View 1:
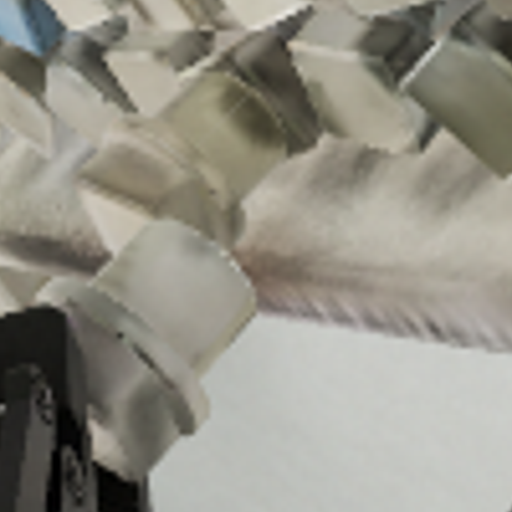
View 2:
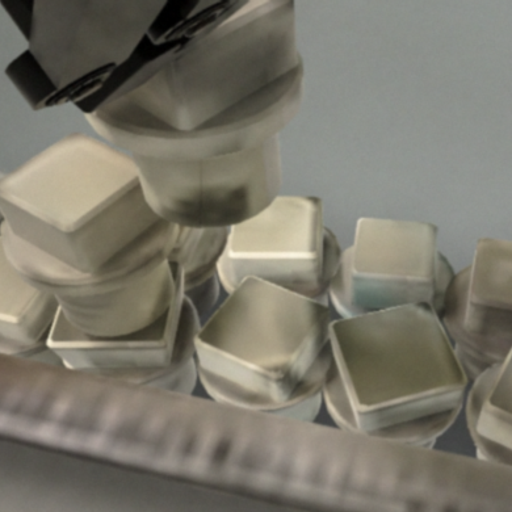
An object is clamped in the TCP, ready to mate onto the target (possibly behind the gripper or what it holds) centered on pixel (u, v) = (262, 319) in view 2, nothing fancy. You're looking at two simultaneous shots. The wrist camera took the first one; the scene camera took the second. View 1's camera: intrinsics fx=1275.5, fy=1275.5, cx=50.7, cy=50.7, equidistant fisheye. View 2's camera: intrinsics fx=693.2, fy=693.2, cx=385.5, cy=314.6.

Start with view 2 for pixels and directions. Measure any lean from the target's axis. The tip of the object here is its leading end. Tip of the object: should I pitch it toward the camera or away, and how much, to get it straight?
Toward, 1.8°
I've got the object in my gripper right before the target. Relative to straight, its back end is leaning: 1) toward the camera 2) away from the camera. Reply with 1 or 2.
1
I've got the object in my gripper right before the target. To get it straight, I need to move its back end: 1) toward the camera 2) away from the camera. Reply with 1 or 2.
2
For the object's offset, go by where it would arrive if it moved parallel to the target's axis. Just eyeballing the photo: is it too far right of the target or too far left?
It's too far left.
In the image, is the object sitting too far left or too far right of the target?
Left
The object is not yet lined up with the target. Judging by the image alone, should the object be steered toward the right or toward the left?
Toward the right
